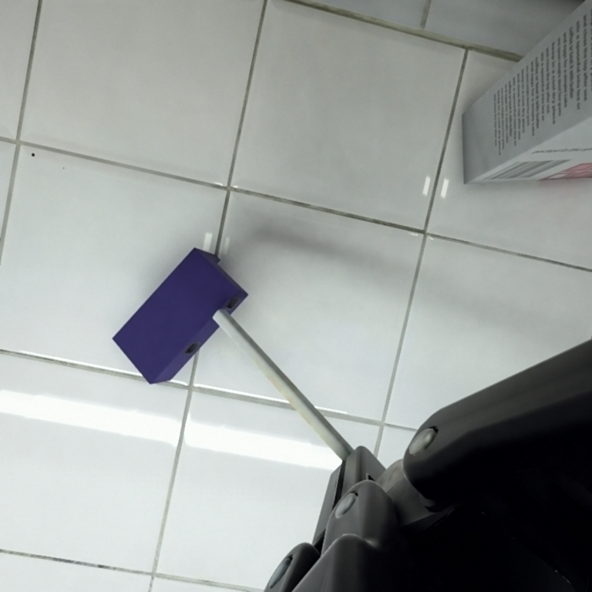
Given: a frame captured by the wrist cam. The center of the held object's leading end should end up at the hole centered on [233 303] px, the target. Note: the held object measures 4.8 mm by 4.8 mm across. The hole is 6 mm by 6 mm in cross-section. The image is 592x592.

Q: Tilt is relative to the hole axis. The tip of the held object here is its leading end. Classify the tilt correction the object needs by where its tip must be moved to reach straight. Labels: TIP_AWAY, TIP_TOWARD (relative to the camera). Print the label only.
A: TIP_TOWARD

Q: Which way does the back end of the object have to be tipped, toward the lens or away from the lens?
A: Away from the lens

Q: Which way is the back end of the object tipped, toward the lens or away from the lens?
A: Toward the lens

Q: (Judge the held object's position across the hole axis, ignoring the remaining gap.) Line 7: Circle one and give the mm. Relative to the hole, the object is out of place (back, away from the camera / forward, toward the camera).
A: Forward, toward the camera, 9 mm

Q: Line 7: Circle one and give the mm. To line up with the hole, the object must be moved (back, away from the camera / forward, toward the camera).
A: Back, away from the camera, 9 mm

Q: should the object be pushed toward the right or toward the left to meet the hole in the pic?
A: toward the right
